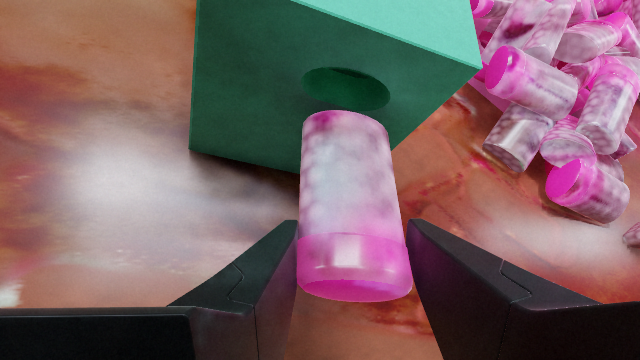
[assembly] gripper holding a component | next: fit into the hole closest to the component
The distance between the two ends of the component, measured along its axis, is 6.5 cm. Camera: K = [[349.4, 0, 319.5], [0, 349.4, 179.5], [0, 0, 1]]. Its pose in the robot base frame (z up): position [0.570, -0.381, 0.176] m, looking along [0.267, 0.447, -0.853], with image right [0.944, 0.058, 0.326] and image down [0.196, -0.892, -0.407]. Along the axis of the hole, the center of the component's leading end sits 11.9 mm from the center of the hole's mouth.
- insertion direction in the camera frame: [0.06, -0.89, 0.45]
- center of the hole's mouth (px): (347, 89)
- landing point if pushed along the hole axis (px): (348, 104)
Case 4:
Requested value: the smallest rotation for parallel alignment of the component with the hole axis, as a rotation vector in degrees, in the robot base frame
[7, 0, -1]
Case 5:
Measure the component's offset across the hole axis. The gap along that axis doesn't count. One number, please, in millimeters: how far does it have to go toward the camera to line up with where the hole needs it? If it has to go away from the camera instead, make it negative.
+9.2 mm
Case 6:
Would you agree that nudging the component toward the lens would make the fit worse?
No
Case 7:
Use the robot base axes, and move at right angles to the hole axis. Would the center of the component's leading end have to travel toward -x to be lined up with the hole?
yes
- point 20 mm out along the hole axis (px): (346, 132)
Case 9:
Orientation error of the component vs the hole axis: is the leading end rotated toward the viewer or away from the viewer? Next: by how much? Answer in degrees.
7 degrees away
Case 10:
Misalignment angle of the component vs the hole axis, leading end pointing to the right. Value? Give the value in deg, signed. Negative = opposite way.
-4
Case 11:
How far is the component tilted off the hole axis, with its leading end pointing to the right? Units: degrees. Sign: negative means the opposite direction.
-4
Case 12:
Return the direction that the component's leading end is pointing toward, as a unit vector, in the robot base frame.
[-0.02, 0.99, -0.13]
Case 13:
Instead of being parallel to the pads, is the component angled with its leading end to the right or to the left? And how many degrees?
0 degrees
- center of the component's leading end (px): (347, 128)
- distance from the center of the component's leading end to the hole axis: 9.2 mm
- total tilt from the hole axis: 8 degrees
